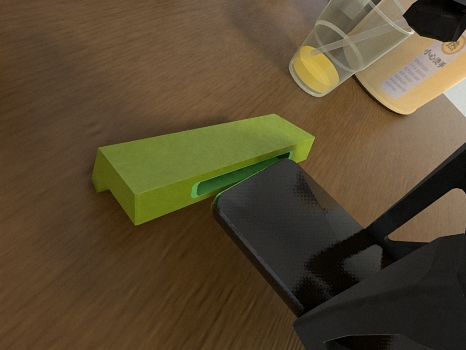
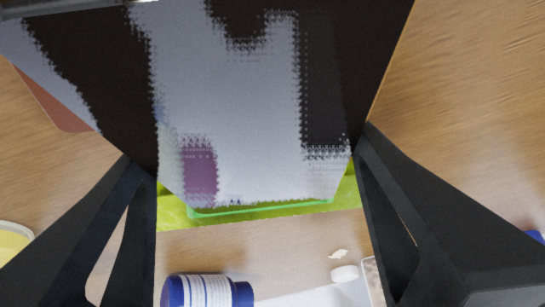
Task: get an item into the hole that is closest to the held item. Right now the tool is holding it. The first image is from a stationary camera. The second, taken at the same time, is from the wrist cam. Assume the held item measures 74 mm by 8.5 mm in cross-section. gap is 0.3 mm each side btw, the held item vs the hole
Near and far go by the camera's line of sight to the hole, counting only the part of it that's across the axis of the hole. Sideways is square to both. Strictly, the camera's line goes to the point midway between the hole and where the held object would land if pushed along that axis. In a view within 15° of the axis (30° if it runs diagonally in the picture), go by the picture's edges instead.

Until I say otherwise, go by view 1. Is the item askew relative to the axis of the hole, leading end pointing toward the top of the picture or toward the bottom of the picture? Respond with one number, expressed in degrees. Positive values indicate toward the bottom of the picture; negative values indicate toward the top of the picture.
-8
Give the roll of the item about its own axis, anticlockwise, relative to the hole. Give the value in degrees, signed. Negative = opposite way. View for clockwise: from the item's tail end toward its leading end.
0
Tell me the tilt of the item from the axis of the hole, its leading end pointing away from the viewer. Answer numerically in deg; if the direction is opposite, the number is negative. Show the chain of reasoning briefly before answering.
If it were straight, the item would be seen about 60° from end-on
It's seen about 77° from end-on
Its tail end leans 77 - 60 = 17° away from the viewer, so its leading end points toward the viewer
Final answer: -17
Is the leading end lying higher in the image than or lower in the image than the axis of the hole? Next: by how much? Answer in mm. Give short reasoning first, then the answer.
Leading end at (251, 177), hole at (249, 171)
Gap along the axis ≈ 4.3 mm
Pushed straight in, it lands at (246, 173)
Its miss has a component of 3.2 px toward the bottom of the picture
Scale that way ≈ 1.71 px/mm
Offset = 3.2 / 1.71 = 1.9 mm
Final answer: lower, 1.9 mm
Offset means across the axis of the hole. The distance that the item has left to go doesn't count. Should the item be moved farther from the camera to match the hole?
Yes
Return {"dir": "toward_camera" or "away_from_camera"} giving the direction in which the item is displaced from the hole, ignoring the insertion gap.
{"dir": "toward_camera"}
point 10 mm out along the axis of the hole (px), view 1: (261, 180)
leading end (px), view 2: (265, 200)
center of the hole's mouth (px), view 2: (261, 201)
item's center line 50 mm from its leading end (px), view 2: (257, 172)
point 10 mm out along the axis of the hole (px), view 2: (263, 202)
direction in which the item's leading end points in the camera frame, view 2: [0.06, 0.34, 0.94]
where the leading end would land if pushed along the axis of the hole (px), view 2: (265, 199)
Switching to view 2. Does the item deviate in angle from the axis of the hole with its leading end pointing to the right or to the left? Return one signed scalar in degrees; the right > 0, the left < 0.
9
